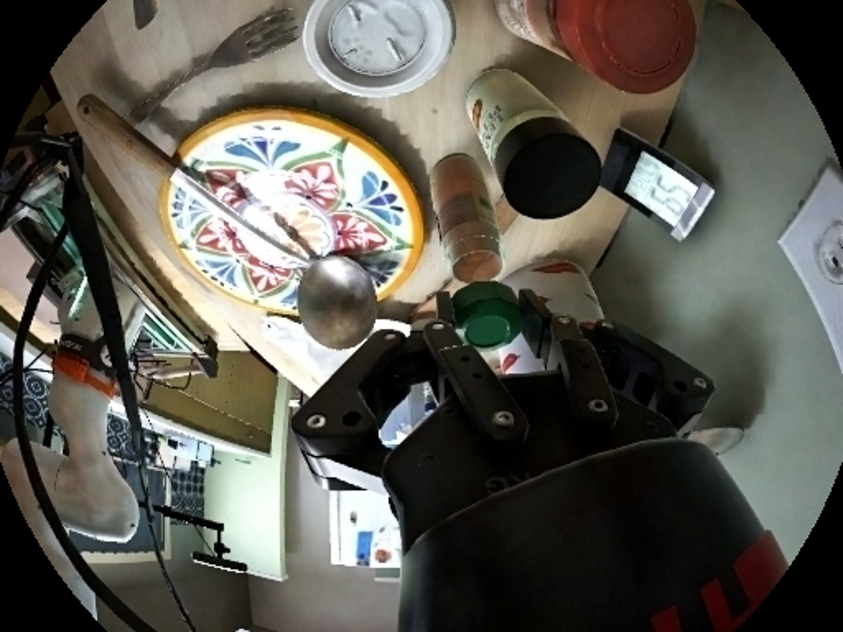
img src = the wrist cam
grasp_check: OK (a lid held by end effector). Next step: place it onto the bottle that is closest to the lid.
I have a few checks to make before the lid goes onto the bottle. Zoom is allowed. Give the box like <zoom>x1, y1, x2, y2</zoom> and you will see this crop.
<zoom>410, 220, 580, 390</zoom>
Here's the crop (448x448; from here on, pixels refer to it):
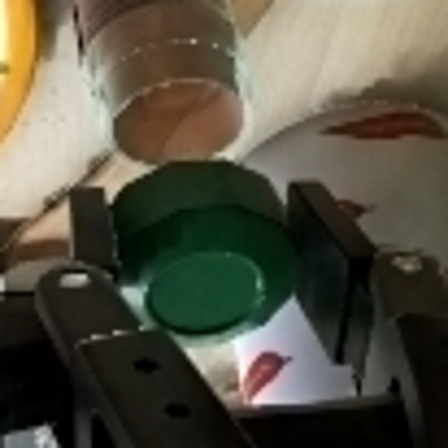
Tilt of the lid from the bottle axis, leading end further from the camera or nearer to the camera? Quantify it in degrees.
16° further
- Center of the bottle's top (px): (180,129)
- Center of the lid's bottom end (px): (192,235)
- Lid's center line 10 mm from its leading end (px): (200,269)
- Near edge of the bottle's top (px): (170,78)
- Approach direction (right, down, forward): [-0.04, -0.86, 0.52]
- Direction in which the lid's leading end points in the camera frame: [-0.02, -0.68, 0.73]
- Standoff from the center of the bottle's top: 26.5 mm
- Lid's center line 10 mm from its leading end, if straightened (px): (199,277)
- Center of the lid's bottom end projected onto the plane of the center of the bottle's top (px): (174,137)
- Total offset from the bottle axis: 2.8 mm
